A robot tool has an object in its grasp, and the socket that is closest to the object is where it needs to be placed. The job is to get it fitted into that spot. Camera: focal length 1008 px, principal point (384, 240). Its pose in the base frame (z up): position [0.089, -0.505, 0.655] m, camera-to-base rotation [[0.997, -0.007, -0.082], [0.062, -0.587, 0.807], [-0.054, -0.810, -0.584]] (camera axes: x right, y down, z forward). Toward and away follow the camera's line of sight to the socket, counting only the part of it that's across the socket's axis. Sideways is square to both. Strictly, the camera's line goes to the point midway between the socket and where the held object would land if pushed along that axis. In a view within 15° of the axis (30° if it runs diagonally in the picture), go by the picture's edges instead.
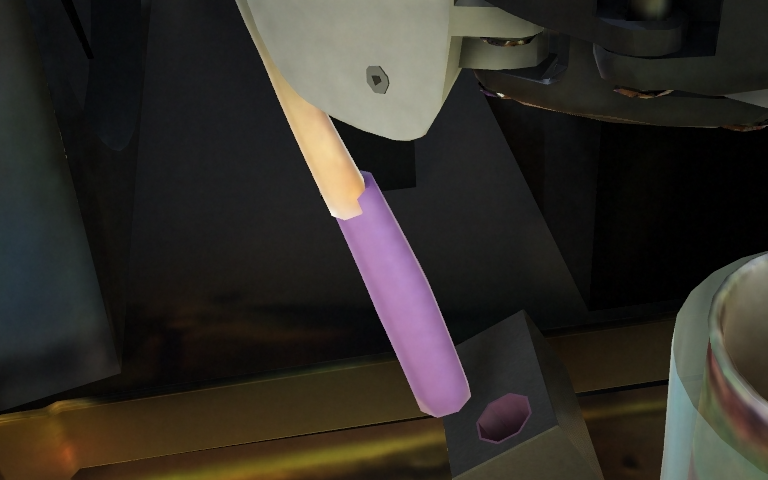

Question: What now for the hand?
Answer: Swing the object's back end 13° left and 9° away from the camera, pivoting on its leading end. Shift the object 7 mm right and 5 mm towards the camera. Then push it straight in.
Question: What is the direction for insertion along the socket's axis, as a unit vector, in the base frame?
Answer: [0.50, 0.00, -0.86]
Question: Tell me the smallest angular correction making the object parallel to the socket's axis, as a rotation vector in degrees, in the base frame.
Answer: [-1, -15, -1]
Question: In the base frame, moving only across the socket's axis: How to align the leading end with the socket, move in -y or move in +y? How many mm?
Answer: -y, 1 mm
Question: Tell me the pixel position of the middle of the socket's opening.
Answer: (503, 417)
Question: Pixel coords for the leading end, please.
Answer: (444, 396)
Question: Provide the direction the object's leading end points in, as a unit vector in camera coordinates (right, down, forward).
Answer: [0.31, 0.76, 0.57]
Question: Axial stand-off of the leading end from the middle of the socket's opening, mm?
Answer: 12 mm
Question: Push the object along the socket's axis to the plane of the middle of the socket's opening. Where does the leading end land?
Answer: (471, 428)
